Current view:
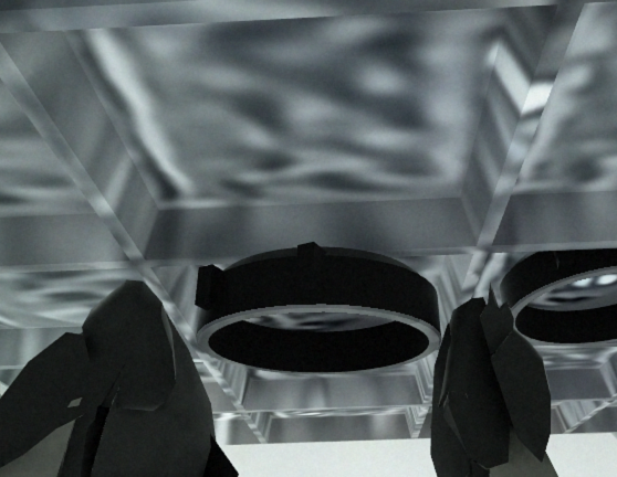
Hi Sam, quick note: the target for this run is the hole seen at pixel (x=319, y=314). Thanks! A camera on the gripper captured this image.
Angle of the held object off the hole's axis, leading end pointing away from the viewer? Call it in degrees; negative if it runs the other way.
-5

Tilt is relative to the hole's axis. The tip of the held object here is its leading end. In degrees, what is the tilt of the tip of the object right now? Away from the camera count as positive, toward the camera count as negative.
-5°

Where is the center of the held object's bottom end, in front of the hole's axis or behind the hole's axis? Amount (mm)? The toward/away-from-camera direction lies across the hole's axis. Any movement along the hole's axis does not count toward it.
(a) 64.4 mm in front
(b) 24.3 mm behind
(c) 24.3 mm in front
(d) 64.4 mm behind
c

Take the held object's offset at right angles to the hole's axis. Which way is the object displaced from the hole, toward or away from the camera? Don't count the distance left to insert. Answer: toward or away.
toward

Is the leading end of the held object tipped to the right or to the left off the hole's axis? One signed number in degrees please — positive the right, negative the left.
1
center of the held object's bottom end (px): (319,289)
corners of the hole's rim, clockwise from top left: (149,266), (474,253), (441,349), (210,357)
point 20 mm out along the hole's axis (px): (320,396)
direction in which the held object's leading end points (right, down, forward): [0.00, -0.90, 0.44]
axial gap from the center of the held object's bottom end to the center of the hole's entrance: 5.1 mm
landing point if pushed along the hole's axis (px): (319,267)
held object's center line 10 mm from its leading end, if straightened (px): (320,335)
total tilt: 5 degrees
